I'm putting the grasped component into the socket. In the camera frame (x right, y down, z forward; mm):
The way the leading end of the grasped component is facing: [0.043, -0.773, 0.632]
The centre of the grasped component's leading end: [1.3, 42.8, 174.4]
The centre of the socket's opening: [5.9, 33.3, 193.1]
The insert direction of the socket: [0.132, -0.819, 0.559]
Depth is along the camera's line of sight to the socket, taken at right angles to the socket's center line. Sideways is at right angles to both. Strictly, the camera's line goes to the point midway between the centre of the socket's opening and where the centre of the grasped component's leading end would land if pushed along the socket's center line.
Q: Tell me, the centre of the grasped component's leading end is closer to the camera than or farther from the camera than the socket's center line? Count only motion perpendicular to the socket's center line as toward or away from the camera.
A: Closer
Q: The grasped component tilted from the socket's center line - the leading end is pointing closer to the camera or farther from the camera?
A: Farther
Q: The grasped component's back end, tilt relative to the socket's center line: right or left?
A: Right
